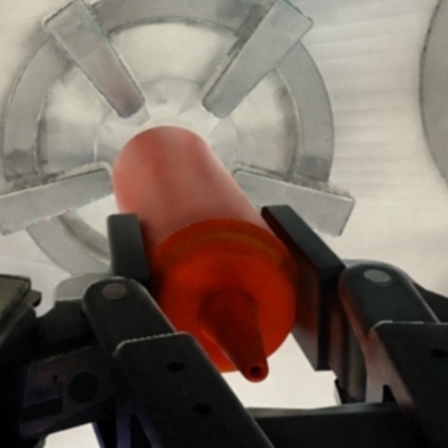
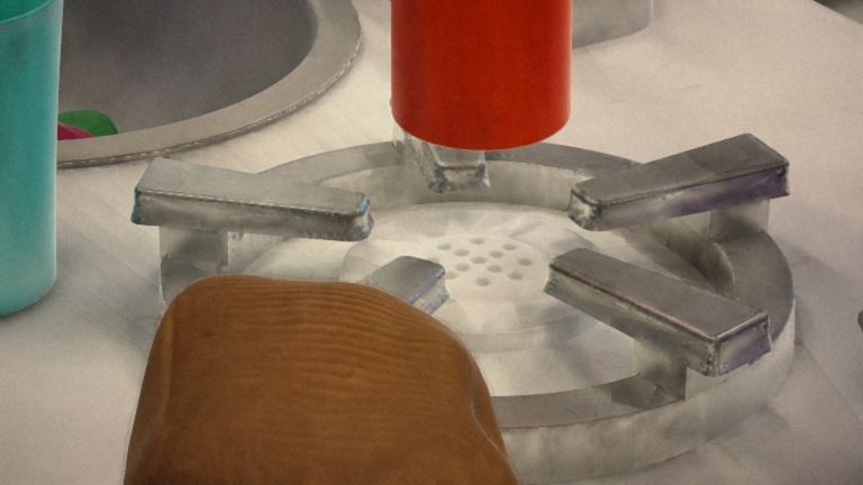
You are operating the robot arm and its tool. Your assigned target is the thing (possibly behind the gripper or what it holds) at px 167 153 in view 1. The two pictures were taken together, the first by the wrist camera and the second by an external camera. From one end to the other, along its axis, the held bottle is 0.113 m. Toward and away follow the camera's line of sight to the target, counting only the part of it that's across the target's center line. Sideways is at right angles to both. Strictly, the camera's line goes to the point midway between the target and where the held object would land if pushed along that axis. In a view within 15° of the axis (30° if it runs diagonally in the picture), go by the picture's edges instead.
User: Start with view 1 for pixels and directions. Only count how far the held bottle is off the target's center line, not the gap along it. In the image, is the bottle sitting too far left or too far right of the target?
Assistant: Left

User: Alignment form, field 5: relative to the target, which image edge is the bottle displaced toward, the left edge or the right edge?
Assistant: Left edge

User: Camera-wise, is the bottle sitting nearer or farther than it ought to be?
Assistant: nearer
